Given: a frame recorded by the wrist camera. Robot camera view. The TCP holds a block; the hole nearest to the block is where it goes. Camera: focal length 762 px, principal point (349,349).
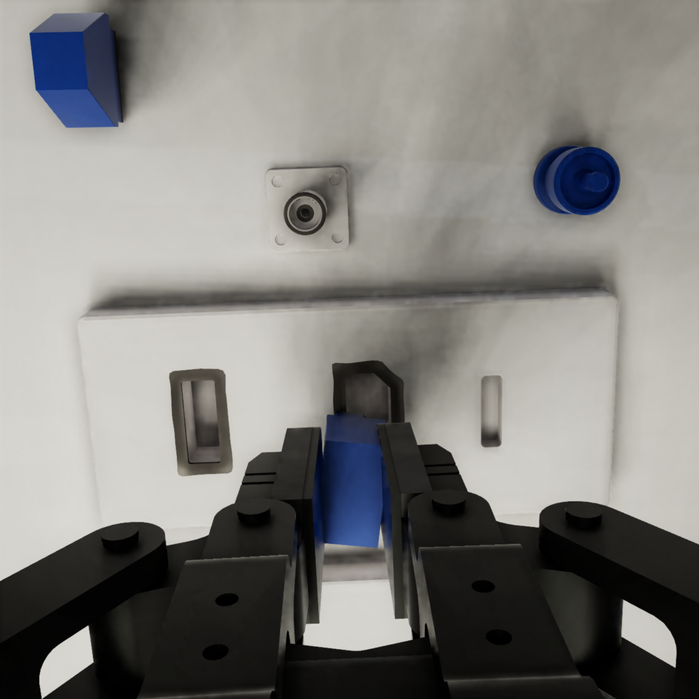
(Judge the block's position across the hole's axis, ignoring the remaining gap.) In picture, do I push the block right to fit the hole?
Yes
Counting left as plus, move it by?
-4.7 mm
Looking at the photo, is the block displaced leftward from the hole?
Yes
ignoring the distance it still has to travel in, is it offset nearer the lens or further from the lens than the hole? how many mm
further from the lens, 7.1 mm
